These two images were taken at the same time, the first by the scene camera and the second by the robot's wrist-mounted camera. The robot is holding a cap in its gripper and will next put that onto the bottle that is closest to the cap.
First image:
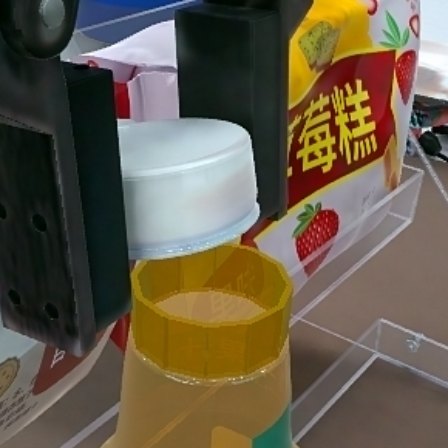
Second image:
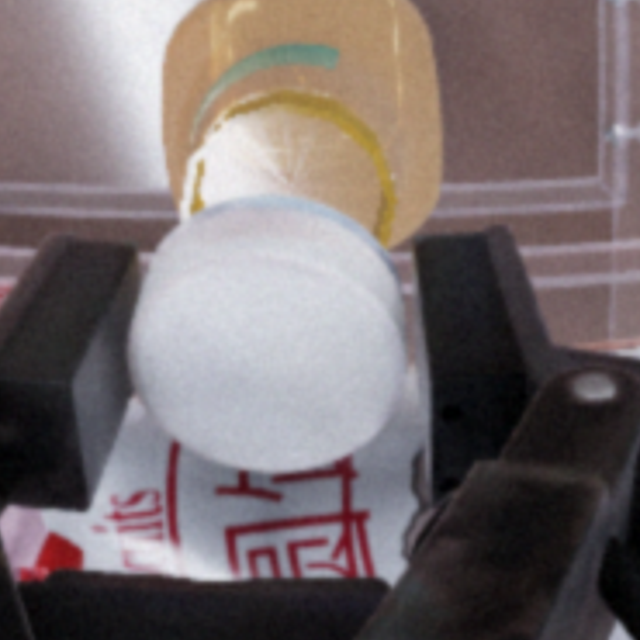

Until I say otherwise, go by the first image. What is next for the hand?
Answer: Tilt the cap's rear end 9.3° right and 7.6° toward the camera, pivoting on its leading end. Move the cap 10 mm right and 10 mm toward the camera. Then guide it straight on.

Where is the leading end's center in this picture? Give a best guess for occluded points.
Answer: (166, 222)

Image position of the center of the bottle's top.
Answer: (212, 280)

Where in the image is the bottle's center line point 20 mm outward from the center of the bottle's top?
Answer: (216, 191)

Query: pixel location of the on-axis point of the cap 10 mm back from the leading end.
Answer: (159, 176)

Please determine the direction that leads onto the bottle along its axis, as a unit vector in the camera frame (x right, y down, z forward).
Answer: [-0.07, 0.83, 0.56]

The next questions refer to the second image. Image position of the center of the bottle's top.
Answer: (287, 208)

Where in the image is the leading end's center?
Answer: (273, 308)

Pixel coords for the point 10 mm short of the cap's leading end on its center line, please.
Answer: (268, 345)

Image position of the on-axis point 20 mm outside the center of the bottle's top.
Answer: (281, 246)

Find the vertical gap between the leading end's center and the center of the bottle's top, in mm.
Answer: 7

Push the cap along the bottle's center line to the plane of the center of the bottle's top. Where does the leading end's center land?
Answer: (275, 291)

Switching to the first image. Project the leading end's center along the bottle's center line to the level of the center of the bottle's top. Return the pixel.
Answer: (165, 253)

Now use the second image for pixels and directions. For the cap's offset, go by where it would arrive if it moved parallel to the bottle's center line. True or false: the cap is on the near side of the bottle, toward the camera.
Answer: False

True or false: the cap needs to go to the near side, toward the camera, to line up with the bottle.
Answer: True
